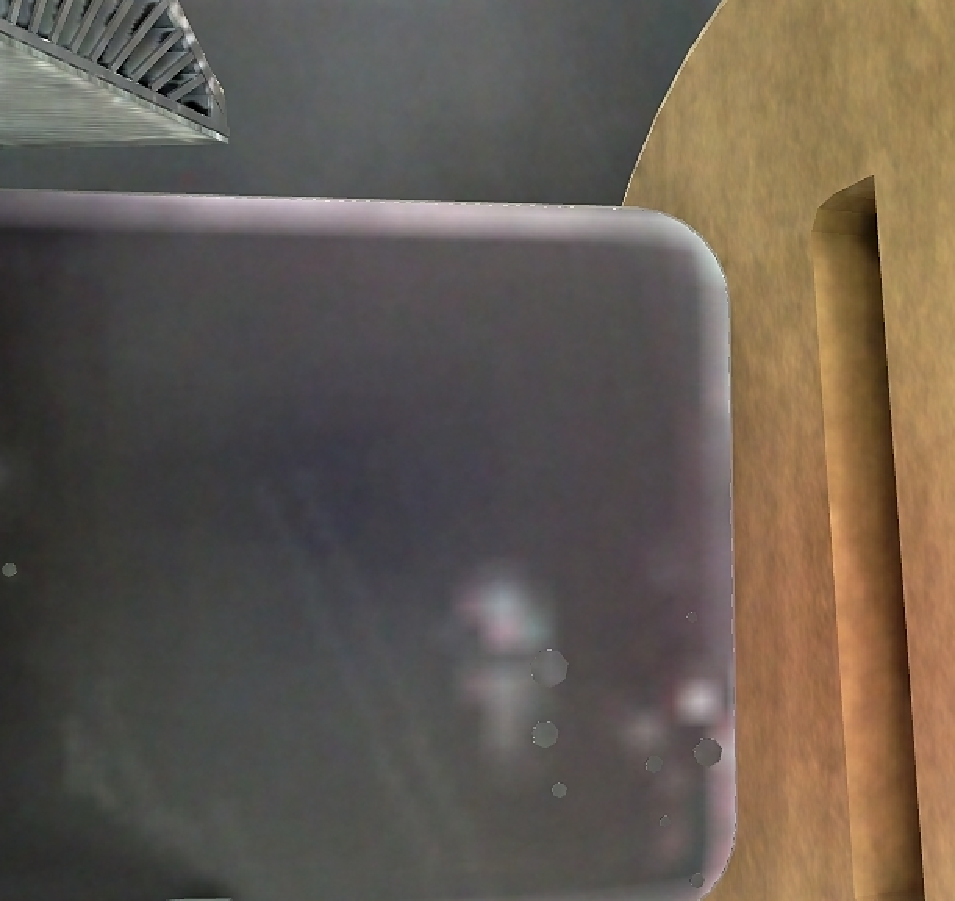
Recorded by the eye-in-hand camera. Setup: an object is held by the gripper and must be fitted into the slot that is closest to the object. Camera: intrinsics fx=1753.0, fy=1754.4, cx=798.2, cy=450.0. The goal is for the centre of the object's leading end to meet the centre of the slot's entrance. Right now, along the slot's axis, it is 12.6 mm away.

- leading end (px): (727, 561)
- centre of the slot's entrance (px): (865, 552)
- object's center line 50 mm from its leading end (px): (267, 572)
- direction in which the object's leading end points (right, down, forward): [0.97, -0.01, 0.26]
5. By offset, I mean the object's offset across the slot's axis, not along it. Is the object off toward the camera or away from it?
away
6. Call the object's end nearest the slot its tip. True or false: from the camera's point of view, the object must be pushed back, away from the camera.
False
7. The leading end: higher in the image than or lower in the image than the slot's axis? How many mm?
lower, 1 mm
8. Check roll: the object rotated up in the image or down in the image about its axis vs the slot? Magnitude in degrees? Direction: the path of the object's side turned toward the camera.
down, 6°
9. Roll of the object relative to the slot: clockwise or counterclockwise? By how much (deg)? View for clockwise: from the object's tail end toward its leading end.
clockwise, 6°
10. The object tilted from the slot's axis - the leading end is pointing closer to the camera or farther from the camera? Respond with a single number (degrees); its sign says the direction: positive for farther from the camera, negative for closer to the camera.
-18
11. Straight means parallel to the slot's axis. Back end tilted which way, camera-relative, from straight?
Away from the camera.
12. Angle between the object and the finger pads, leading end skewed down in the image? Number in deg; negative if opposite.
0
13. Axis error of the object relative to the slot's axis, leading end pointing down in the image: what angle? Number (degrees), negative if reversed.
0
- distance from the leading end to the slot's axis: 9 mm
